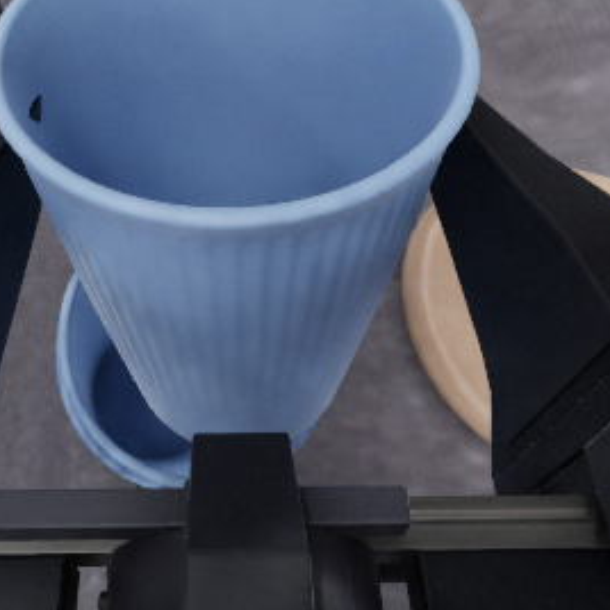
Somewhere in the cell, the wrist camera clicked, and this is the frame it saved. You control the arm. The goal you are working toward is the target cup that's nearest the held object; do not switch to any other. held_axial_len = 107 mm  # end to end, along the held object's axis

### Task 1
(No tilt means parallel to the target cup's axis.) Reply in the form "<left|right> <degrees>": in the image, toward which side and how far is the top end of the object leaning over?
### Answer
left 13
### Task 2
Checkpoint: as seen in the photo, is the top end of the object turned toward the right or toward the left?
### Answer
left
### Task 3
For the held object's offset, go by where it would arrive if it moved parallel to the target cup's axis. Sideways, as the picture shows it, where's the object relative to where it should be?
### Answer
Too far right
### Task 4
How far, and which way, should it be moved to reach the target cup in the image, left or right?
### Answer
6.6 mm left
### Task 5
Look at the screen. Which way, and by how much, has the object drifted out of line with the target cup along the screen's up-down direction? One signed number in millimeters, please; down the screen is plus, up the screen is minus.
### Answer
+8.2 mm
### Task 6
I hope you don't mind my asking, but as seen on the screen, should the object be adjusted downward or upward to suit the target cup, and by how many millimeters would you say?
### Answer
Upward, 8.2 mm
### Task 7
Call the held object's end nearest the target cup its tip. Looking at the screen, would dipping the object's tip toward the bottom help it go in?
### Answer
No
